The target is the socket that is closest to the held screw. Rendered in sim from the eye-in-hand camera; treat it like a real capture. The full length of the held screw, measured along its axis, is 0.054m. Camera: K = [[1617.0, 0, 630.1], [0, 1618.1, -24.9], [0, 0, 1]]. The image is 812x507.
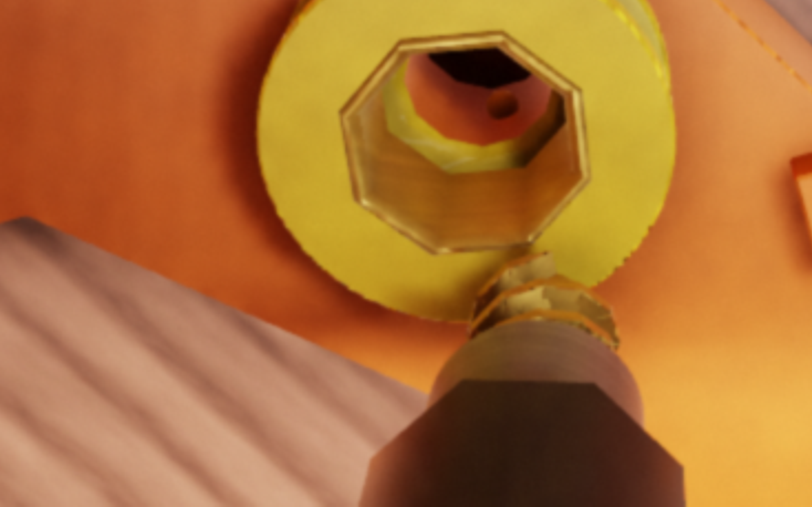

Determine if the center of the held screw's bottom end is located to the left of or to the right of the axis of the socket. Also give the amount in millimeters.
Right, 7.8 mm
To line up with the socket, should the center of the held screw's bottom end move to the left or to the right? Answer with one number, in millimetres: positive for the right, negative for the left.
-7.8
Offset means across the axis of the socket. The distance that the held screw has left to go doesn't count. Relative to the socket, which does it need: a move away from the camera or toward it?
toward
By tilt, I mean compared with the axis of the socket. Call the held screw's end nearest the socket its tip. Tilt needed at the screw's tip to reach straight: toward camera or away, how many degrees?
Toward, 4°
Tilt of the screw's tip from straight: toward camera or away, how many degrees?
Away, 4°
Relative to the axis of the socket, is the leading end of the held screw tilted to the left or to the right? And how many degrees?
Right, 1°
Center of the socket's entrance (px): (466, 147)
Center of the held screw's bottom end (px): (545, 313)
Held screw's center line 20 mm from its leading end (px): (532, 450)
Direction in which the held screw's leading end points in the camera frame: [-0.01, -0.28, 0.96]
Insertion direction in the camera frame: [-0.02, -0.36, 0.93]
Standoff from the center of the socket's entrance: 2.0 mm
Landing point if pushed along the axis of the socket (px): (546, 300)
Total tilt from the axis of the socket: 4°
